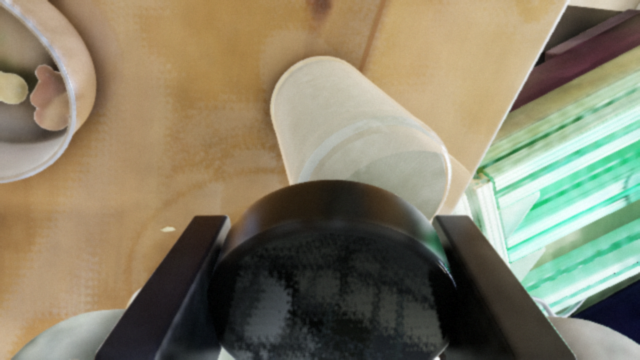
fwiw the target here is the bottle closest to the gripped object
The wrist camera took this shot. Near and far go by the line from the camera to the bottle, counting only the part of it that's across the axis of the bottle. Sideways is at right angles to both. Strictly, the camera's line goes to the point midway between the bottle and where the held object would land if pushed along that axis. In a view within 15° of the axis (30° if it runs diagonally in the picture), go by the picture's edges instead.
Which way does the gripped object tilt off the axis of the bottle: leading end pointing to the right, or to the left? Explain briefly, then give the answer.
Leading end at (331, 272)
10 mm back along its center line: (331, 313)
If it were straight, that would be at (344, 311)
The difference has a component of 12.0 px to the left
At about 5.47 px/mm, that's 12.0 / 5.47 = 2.2 mm
Its rear end leans asin(2.2 / 10) = 13° that way, so its leading end points to the right
Answer: right
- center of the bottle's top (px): (379, 198)
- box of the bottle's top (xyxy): [309, 132, 444, 253]
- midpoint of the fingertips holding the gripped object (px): (330, 250)
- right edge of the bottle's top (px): (444, 167)
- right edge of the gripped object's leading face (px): (440, 240)
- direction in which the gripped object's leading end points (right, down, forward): [0.03, -0.51, 0.86]
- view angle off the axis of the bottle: 40 degrees
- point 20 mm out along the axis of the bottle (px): (411, 249)
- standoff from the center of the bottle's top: 21.3 mm
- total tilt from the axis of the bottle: 14 degrees
